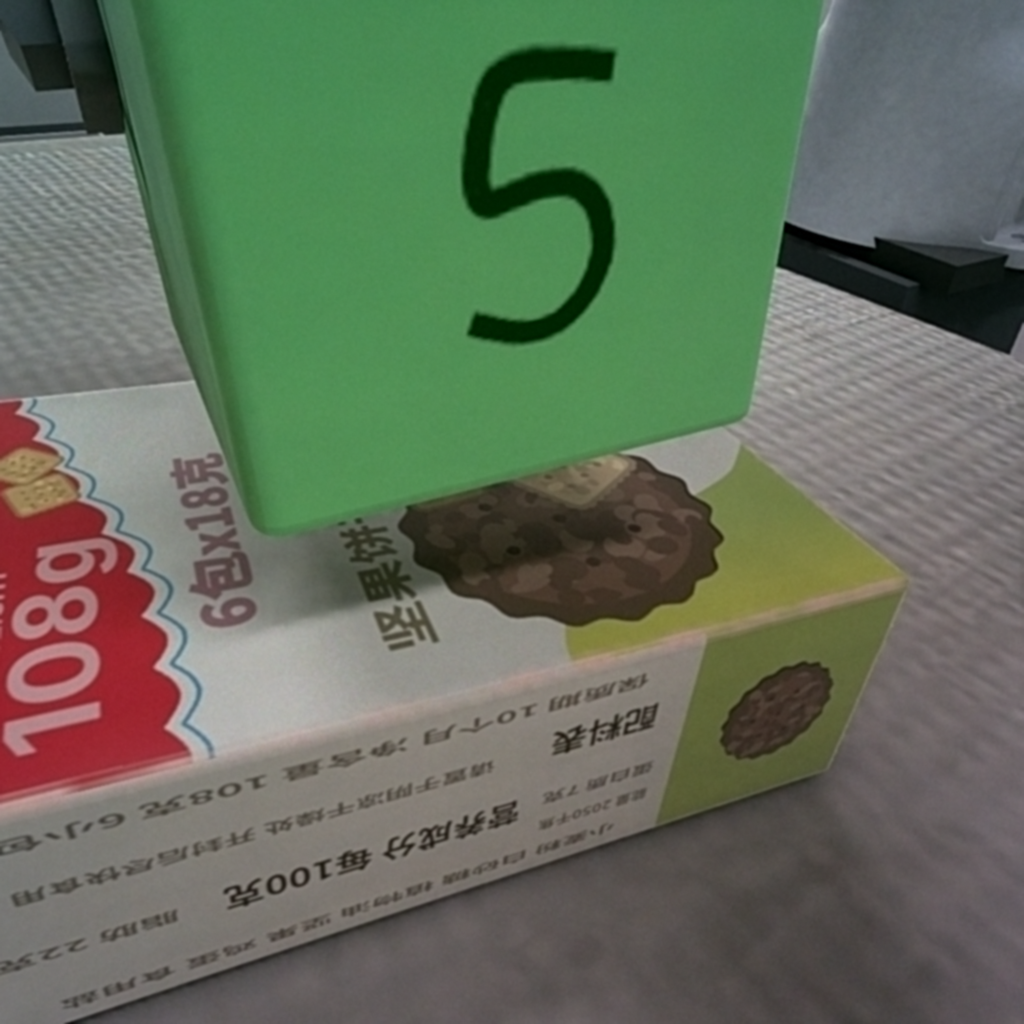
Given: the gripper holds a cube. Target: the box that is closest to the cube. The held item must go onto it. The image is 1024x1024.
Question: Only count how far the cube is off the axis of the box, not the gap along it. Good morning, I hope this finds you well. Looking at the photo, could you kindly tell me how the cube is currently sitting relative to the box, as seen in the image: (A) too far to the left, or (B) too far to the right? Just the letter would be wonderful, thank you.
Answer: B
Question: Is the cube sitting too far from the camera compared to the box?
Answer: No
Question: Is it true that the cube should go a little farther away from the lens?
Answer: Yes
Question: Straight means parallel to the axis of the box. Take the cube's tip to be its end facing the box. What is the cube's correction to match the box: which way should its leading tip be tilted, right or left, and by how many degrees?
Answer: Left, 5 degrees
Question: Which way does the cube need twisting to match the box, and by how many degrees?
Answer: Clockwise, 2°
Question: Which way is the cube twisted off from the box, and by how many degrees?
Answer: Counterclockwise, 2°
